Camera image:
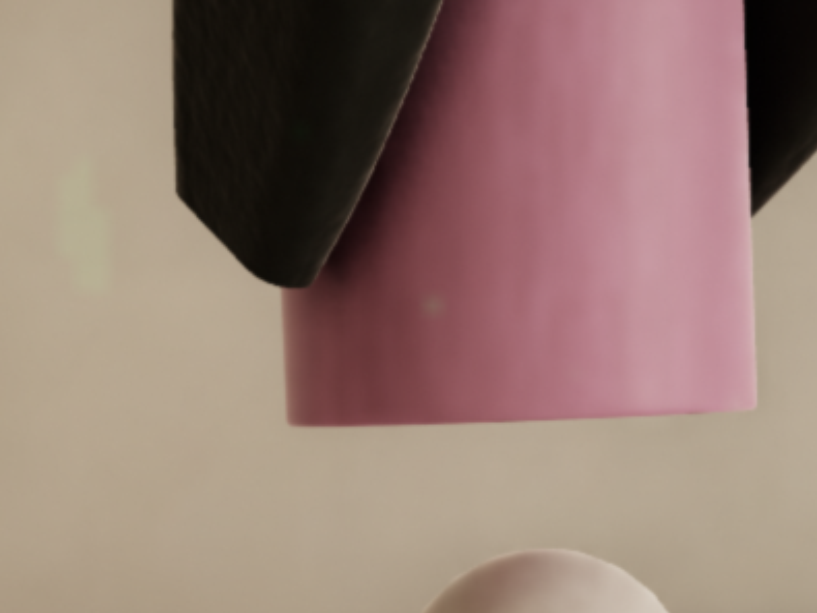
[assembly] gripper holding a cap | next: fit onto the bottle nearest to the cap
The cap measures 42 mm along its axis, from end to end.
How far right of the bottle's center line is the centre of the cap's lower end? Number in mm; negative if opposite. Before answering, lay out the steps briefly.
Leading end at (522, 417), bottle at (536, 558)
Gap along the axis ≈ 11.7 mm
Pushed straight on, it lands at (531, 559)
Its miss has a component of 5.2 px left
Scale that way ≈ 12.43 px/mm
Offset = 5.2 / 12.43 = 0.4 mm
=> -0.4
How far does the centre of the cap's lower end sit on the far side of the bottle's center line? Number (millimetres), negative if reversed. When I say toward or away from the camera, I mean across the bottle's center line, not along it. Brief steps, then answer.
Leading end at (522, 417), bottle at (536, 558)
Gap along the axis ≈ 11.7 mm
Pushed straight on, it lands at (531, 559)
Its miss has a component of 1.1 px toward the camera
Scale that way ≈ 3.97 px/mm
Offset = 1.1 / 3.97 = 0.3 mm
=> -0.3
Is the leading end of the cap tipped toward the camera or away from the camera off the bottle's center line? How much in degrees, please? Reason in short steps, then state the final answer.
If it were straight, the cap would be seen about 75° from end-on
It's seen about 89° from end-on
Its upper end leans 89 - 75 = 14° away from the camera, so its leading end points toward the camera
=> Toward, 14 deg
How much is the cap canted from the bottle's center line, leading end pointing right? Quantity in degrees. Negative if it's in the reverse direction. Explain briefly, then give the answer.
Leading end at (522, 417)
30 mm back along its center line: (506, 22)
If it were straight, that would be at (497, 20)
The difference has a component of 9.2 px right
At about 13.33 px/mm, that's 9.2 / 13.33 = 0.7 mm
Its upper end leans asin(0.7 / 30) = 1° that way, so its leading end points left
=> -1
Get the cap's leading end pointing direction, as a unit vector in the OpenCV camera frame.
[0.04, 0.99, 0.14]
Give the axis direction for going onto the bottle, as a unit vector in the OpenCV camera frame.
[0.05, 0.92, 0.38]
